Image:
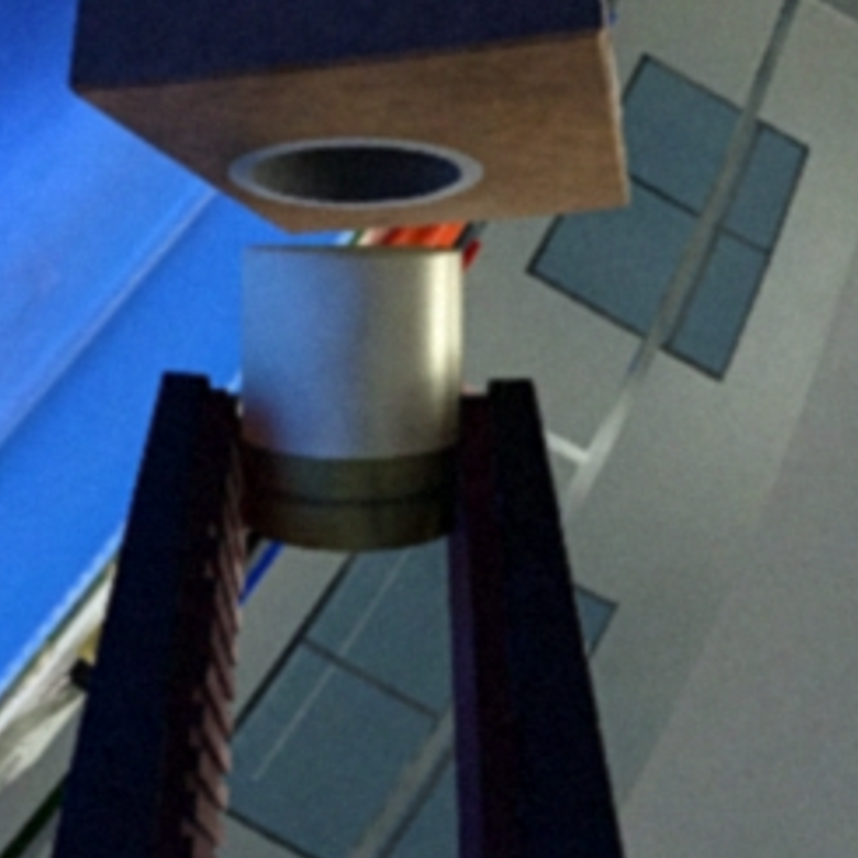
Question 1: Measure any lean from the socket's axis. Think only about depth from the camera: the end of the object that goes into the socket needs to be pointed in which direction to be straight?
Away from the camera
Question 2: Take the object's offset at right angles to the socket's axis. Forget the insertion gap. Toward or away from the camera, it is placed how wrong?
Too much toward the camera
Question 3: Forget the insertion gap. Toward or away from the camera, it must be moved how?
Away from the camera
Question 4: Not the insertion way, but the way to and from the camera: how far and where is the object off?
5.8 mm too close to the camera
